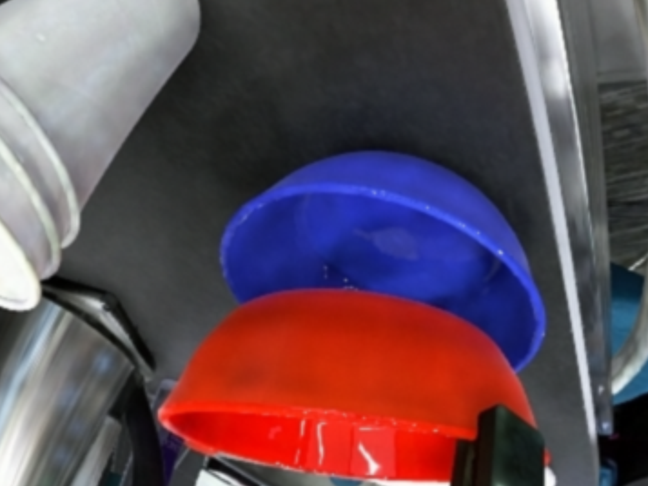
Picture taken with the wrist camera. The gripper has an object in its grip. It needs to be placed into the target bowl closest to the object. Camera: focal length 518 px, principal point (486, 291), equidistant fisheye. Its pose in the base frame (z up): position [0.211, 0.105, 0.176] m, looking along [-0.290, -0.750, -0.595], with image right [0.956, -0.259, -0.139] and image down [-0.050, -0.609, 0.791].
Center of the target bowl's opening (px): (374, 314)
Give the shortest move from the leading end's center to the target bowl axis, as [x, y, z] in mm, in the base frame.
[-3.2, -5.5, 0.0]
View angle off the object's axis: 70.1°
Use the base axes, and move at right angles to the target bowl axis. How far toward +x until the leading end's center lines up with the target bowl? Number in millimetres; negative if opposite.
-3.2
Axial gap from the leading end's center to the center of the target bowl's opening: 18.6 mm
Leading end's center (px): (363, 345)
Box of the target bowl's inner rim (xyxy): [226, 193, 534, 390]
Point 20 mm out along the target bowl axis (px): (361, 355)
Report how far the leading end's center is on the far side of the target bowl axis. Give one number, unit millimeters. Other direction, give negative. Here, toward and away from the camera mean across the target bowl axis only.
-6.3
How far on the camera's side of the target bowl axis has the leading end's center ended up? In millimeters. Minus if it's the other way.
+6.3
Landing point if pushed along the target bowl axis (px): (375, 306)
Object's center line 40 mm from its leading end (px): (352, 447)
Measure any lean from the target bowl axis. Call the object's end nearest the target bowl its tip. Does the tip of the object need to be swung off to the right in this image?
Yes.
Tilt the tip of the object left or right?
Right
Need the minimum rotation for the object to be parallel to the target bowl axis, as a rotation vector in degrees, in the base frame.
[-11, -4, 0]
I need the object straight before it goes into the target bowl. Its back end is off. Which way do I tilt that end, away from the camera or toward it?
Toward the camera.
